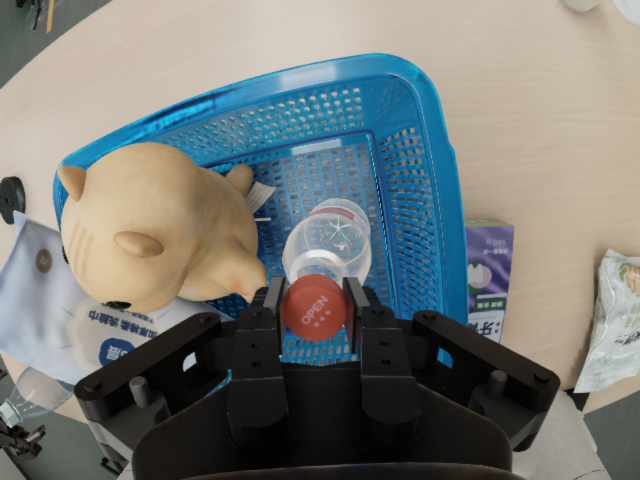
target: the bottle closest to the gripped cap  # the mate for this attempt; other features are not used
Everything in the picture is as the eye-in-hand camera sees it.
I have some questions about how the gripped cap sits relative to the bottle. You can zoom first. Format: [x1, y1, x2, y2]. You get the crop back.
[260, 230, 380, 350]
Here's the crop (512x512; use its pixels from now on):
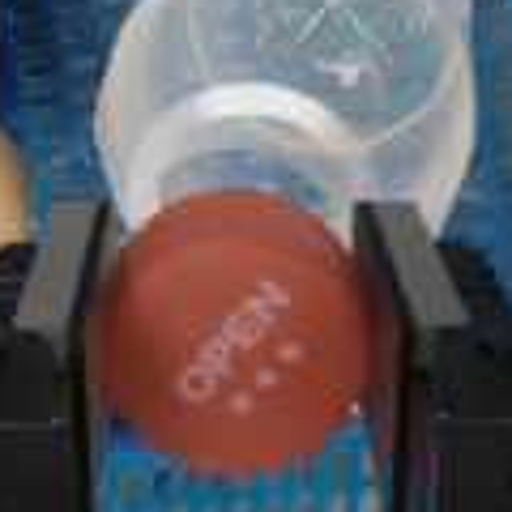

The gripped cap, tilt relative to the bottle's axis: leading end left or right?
left

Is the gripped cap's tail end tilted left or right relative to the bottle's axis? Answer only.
right

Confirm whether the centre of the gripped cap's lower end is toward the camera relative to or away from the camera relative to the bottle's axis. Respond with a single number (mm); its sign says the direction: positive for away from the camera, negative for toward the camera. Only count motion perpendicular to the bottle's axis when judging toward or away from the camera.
5.1

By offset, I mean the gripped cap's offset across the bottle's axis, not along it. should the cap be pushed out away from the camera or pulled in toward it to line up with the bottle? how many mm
pulled in toward the camera, 5.1 mm

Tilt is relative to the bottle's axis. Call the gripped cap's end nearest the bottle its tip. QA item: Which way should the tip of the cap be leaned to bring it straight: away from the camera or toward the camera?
The tip should be leaned 5° toward the camera.

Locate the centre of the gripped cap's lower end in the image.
[234, 307]

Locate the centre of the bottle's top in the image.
[252, 208]

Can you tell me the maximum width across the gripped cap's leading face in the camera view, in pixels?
253 px

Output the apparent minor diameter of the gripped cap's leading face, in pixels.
231 px

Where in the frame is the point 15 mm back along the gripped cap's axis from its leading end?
[237, 362]

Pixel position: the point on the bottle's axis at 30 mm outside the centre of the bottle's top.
[214, 305]

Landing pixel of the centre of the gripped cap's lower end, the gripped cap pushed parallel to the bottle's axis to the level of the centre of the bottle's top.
[255, 249]

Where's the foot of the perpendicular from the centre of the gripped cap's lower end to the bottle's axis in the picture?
[230, 262]
